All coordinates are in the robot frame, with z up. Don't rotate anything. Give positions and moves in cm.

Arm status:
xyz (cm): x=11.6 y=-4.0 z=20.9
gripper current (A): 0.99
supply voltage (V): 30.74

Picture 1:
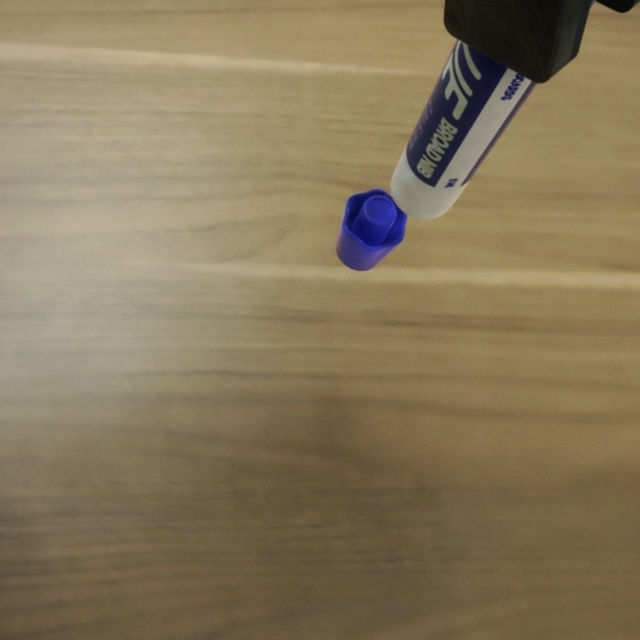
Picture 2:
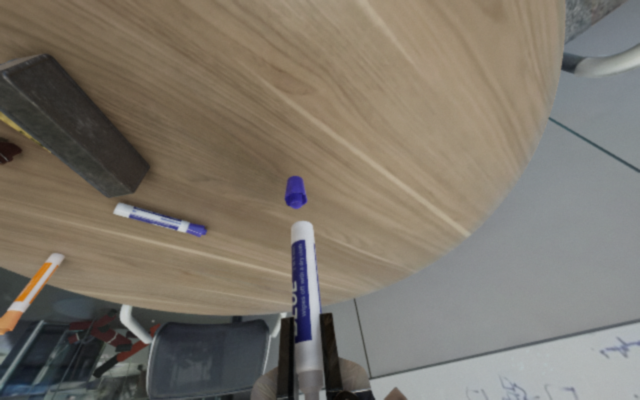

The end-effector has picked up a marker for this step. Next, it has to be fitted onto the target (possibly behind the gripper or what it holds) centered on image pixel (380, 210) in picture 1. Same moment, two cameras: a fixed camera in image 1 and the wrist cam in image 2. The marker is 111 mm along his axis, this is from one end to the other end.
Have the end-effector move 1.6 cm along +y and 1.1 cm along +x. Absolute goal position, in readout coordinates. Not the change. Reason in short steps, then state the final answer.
Now at x=11.6 y=-4.0 z=20.9
Move by x=1.1 y=1.6 z=0.0
x: 11.6 + 1.1 = 12.7
y: -4.0 + 1.6 = -2.4
z: 20.9 + 0.0 = 20.9
Answer: x=12.7 y=-2.4 z=20.9
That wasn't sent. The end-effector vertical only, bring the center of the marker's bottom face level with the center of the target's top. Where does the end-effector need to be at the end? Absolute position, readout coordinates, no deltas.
x=11.6 y=-4.0 z=19.0
